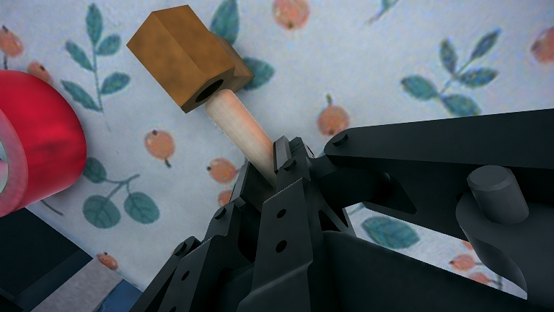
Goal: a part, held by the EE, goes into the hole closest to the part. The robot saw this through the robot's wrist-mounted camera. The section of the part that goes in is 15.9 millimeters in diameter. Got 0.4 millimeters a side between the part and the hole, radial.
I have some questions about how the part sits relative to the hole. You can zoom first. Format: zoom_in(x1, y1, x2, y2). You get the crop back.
zoom_in(140, 40, 290, 190)
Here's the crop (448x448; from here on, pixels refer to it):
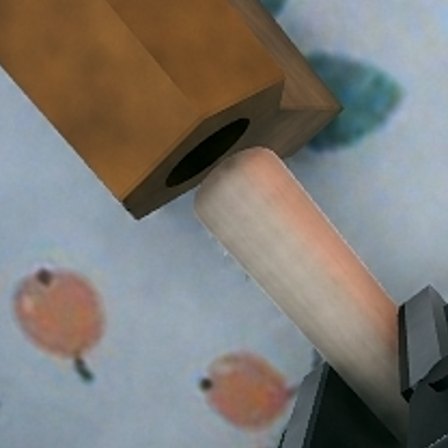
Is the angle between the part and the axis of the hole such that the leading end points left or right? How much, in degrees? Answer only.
1 degree left
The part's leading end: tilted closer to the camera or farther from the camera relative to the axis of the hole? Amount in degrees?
7 degrees closer
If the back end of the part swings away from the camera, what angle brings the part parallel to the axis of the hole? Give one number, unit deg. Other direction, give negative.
-7
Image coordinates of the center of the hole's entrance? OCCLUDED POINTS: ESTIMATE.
[208, 153]
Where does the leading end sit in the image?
[218, 165]
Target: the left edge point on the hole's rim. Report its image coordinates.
[166, 186]
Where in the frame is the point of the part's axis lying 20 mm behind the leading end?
[303, 264]
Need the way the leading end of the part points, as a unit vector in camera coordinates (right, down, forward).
[-0.61, -0.73, -0.30]
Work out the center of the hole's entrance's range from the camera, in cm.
11.7 cm
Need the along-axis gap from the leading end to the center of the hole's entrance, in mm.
2.8
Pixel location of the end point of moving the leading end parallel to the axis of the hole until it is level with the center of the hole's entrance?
[206, 151]
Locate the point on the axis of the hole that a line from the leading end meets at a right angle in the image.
[220, 167]
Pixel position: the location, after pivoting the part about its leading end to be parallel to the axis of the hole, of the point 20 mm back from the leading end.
[302, 266]
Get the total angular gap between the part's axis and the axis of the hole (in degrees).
7
